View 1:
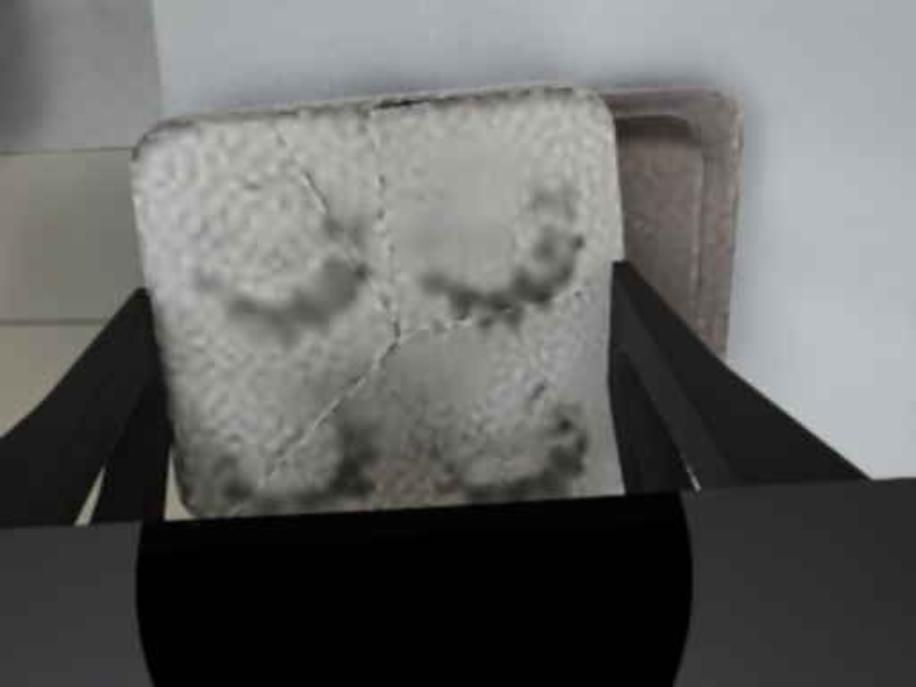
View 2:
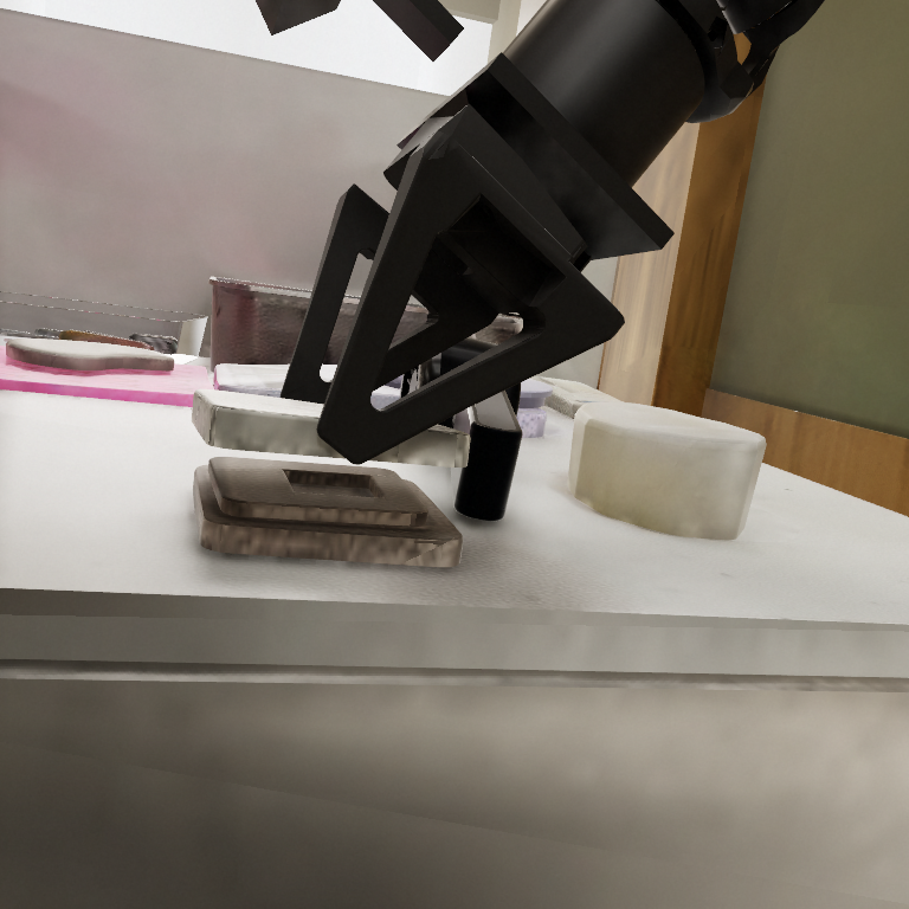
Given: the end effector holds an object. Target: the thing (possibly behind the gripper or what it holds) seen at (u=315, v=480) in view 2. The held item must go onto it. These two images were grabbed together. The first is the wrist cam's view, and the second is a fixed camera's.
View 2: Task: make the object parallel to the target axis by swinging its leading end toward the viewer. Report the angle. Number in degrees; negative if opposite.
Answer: -4.5

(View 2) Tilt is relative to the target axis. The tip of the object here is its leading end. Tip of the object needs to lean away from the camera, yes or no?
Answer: Yes

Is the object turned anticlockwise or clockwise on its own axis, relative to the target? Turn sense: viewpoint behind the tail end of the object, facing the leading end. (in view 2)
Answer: Anticlockwise

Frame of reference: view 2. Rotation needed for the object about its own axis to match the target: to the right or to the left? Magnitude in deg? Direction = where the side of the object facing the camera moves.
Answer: Left, 3.6 degrees

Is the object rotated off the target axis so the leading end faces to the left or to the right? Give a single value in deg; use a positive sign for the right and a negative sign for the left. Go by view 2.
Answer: +0.7

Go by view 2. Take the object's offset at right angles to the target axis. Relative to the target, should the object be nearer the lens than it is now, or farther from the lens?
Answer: Farther

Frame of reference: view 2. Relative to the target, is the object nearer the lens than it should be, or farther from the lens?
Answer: Nearer

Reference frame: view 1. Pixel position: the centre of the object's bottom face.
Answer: (391, 322)

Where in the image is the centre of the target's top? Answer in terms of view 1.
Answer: (532, 296)

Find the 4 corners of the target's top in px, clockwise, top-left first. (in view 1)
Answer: (358, 123), (712, 118), (688, 452), (374, 455)

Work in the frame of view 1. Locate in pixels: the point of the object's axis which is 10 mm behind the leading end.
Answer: (392, 340)

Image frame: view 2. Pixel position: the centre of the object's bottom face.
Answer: (329, 442)

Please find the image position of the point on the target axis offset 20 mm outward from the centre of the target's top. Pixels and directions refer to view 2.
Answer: (321, 422)

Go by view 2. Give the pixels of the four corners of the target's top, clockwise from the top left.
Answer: (210, 452), (393, 467), (435, 513), (213, 498)

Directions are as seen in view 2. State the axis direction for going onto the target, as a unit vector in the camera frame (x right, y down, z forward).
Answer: [-0.14, 0.98, 0.17]

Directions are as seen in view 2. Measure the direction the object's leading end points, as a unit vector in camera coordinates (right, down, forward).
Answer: [-0.11, 0.99, 0.10]

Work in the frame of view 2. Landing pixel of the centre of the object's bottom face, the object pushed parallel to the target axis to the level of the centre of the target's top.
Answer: (322, 500)

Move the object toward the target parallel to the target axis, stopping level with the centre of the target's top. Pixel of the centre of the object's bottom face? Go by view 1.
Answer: (399, 294)
